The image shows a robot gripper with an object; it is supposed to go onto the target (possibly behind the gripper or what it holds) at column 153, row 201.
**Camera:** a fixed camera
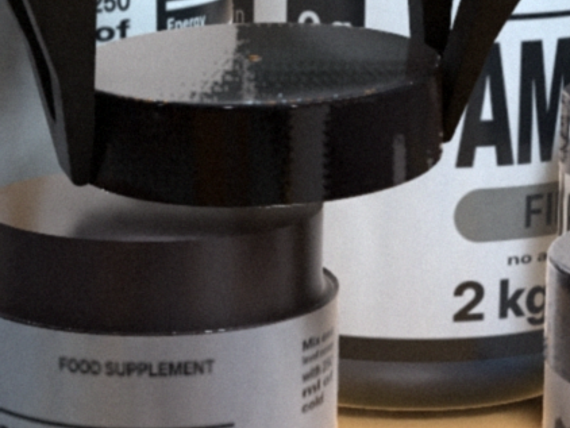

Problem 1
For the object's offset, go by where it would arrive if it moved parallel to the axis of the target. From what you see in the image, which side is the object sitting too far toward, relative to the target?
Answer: The right
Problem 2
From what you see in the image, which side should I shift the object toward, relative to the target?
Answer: The left
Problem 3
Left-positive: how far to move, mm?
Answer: 25 mm
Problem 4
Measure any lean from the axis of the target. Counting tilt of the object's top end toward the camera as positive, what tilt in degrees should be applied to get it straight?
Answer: -4°
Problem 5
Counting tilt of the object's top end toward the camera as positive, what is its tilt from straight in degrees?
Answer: 4°
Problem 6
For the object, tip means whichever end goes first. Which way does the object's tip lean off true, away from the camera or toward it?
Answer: Away
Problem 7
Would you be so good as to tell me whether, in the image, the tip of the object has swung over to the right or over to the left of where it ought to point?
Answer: It has swung 2° over to the right.
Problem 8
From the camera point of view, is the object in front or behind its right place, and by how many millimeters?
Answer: Behind, 10 mm
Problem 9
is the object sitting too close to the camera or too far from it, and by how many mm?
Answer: too far from the camera, 10 mm
